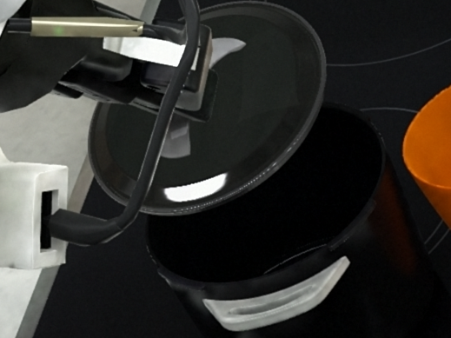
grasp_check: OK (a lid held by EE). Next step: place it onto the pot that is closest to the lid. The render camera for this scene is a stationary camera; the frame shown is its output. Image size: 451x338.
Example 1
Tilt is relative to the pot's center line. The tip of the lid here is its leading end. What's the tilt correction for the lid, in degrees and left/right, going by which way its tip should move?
6° left
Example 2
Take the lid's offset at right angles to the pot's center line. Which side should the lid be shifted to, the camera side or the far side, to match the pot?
The far side, 4.0 mm.
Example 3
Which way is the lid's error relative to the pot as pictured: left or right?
Left
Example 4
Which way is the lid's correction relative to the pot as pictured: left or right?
Right
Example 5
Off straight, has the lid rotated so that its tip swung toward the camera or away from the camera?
Away from the camera
